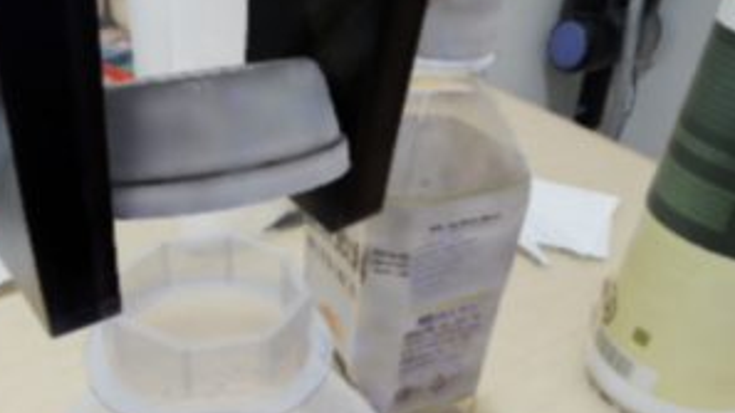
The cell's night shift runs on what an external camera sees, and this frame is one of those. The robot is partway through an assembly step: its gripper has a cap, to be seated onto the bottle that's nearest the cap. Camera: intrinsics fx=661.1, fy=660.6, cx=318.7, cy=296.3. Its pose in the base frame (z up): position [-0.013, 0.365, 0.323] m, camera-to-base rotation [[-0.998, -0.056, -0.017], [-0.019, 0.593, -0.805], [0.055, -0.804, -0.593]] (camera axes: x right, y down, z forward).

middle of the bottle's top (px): [209, 282]
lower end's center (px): [217, 188]
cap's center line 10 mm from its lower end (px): [197, 92]
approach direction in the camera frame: [-0.05, 0.80, 0.59]
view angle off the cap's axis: 77 deg
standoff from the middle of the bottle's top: 1.18 cm
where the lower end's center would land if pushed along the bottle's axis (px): [221, 278]

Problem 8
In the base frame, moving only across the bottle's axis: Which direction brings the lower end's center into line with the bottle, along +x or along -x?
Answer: +x

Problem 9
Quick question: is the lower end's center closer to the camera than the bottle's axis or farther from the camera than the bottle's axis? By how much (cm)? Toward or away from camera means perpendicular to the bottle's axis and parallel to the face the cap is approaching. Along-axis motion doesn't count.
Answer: 0.07 cm farther

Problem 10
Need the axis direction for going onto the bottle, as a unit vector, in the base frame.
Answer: [0.00, 0.00, -1.00]

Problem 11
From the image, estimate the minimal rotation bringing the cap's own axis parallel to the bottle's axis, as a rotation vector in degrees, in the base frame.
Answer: [-13, -11, 0]

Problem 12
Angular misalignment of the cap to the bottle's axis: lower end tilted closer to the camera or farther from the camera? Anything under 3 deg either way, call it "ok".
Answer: closer

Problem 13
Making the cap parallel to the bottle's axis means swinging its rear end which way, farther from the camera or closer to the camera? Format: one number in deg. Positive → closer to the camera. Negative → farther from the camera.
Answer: 15

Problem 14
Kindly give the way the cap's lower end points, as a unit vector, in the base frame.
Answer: [-0.20, 0.22, -0.96]
